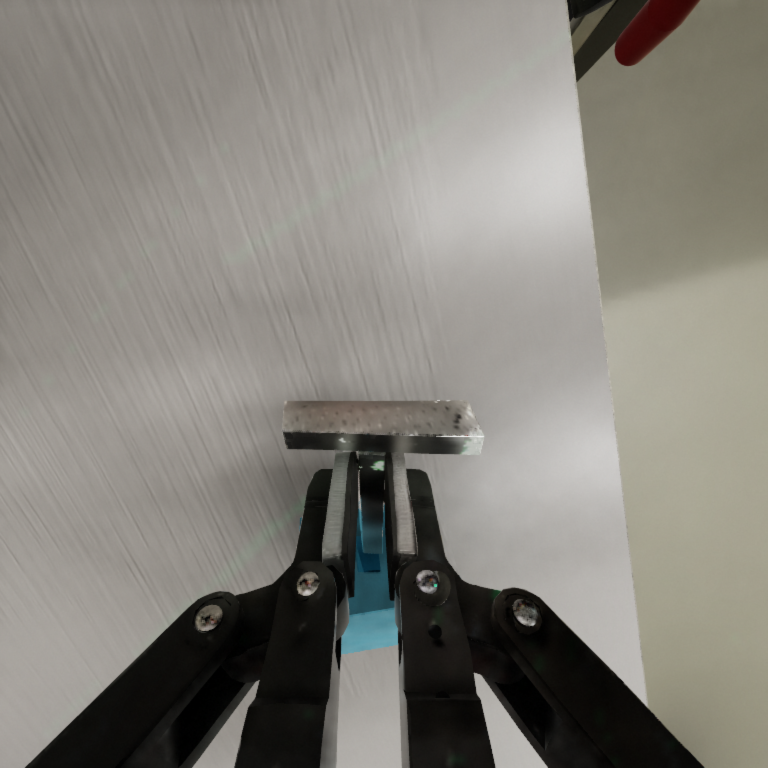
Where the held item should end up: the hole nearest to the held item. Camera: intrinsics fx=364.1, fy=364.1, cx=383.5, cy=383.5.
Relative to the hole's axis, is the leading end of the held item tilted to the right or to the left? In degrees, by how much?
left, 6 degrees

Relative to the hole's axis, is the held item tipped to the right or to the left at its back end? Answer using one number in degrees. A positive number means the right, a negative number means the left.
6

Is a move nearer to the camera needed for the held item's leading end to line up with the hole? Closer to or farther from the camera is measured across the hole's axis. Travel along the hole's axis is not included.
yes

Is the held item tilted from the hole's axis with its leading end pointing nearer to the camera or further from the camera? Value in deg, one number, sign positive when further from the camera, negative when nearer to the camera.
-1

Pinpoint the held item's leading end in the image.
(371, 538)

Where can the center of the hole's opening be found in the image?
(366, 553)

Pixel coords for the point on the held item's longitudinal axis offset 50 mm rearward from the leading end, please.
(369, 456)

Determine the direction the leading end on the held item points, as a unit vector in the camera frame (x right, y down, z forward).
[-0.01, 0.78, 0.62]

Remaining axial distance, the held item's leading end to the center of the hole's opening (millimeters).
7.1 mm

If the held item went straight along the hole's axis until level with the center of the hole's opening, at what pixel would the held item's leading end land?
(372, 546)

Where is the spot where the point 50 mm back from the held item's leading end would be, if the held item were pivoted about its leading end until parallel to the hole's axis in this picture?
(354, 463)

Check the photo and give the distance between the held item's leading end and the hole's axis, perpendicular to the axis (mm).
3.8 mm
